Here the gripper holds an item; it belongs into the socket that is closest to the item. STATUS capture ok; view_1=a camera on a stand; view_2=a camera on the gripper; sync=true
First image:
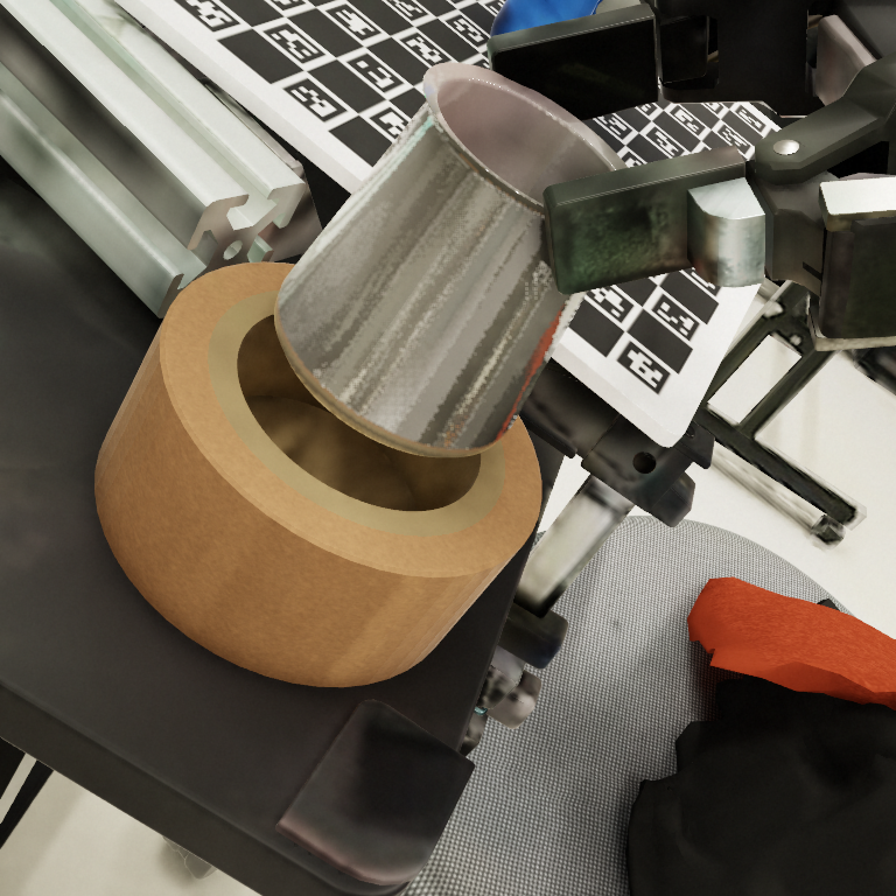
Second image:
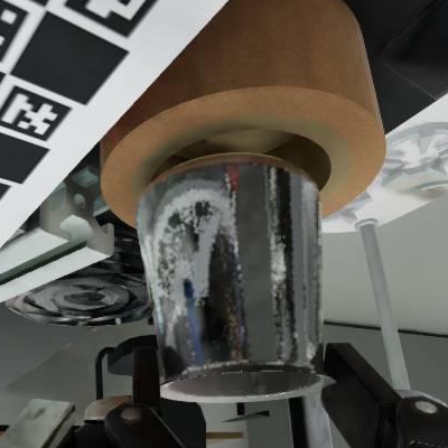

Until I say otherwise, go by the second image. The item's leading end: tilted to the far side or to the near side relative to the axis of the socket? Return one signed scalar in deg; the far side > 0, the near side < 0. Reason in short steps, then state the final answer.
If it were straight, the item would be seen about 60° from end-on
It's seen about 60° from end-on
Its back end leans 60 - 60 = 0°
So: 0
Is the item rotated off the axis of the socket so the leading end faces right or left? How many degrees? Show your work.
Leading end at (224, 198)
50 mm back along its center line: (234, 334)
If it were straight, that would be at (238, 334)
The difference has a component of 3.5 px left
At about 3.14 px/mm, that's 3.5 / 3.14 = 1.1 mm
Its back end leans asin(1.1 / 50) = 1° that way, so its leading end points right
So: right, 1 degree
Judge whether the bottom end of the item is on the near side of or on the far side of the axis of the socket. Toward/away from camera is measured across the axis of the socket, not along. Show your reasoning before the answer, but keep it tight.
The second image: leading end at (224, 198), socket at (238, 185)
The first image: leading end at (387, 371), socket at (364, 404)
Let g be the gap along the axis, d the offset away from the second image's camera, and s the offset to the right in the second image
s ≈ -5.3 mm
In the second image it looks 3.6 mm out along the axis: 0.86 g + 0.51 d + 0.01 s = 3.6
In the first image it looks 9.7 mm out along the axis: 0.81 g - 0.37 d - 0.45 s = 9.7
Solving: g = 6.9 mm, d = -4.6 mm
So: near side
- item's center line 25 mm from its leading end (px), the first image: (437, 293)
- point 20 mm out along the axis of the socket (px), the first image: (403, 345)
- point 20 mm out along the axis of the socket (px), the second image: (244, 235)
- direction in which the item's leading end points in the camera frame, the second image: [-0.02, -0.94, 0.34]
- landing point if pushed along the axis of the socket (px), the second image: (223, 181)
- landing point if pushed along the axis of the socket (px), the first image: (374, 391)
